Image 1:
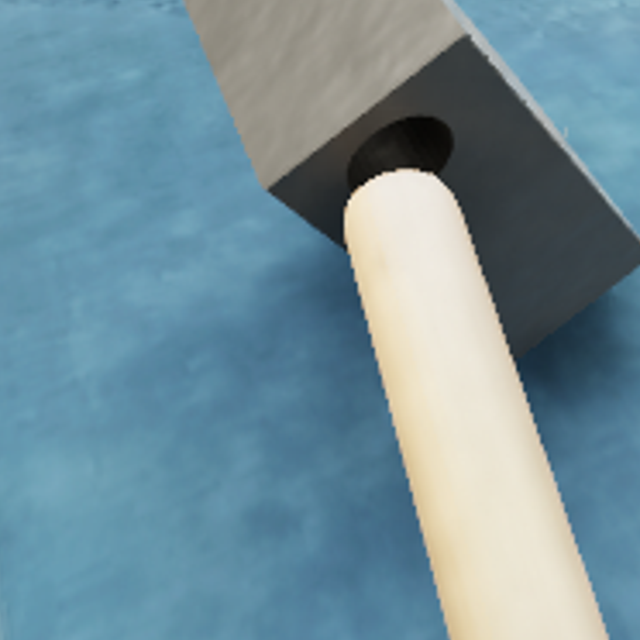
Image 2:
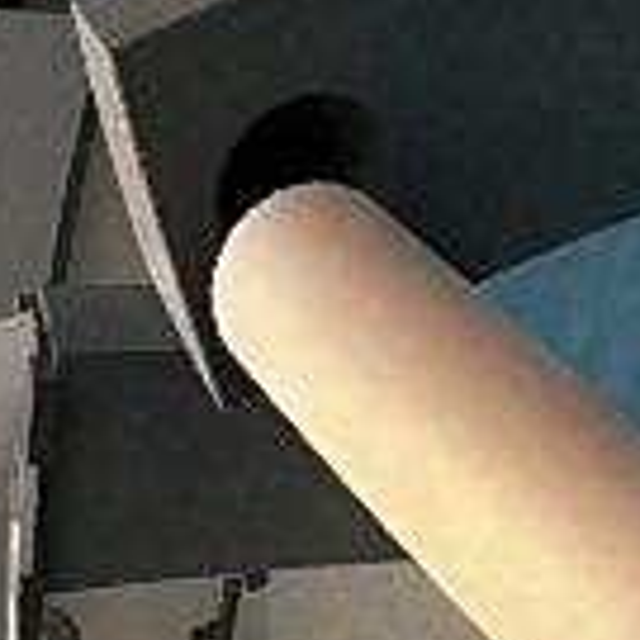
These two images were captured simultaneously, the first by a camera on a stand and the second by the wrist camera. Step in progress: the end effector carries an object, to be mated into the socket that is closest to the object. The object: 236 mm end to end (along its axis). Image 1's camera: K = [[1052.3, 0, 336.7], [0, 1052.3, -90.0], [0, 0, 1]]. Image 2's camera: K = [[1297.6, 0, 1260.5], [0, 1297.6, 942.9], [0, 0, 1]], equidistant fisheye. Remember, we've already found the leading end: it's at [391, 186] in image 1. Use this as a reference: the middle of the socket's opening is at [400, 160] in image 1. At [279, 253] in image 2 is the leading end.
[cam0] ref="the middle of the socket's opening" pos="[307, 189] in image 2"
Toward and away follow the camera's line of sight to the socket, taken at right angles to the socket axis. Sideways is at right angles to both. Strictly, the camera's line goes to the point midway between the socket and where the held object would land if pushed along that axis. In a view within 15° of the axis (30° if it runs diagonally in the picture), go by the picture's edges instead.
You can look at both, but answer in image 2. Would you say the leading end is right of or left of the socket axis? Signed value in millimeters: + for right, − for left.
-4.7
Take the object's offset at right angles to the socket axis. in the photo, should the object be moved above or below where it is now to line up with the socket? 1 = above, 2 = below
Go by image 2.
1
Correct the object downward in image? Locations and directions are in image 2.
No
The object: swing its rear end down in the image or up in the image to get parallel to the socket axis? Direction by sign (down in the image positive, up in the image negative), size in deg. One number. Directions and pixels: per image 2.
-16
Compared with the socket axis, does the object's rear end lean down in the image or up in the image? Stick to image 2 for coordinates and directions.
Down
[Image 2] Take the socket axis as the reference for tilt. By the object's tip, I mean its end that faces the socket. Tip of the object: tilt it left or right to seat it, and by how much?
Right by 4°
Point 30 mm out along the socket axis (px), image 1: [507, 345]
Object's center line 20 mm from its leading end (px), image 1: [434, 340]
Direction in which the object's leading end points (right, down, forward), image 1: [-0.22, -0.72, 0.66]
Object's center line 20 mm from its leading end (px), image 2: [394, 372]
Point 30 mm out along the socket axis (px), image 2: [416, 294]
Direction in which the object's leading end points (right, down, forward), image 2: [-0.75, -0.66, 0.01]
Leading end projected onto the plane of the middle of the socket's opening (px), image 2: [263, 234]
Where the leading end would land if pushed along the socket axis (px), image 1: [373, 154]
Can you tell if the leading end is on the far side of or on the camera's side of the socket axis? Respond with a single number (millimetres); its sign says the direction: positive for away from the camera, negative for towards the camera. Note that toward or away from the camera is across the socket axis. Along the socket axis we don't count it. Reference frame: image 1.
-3.9
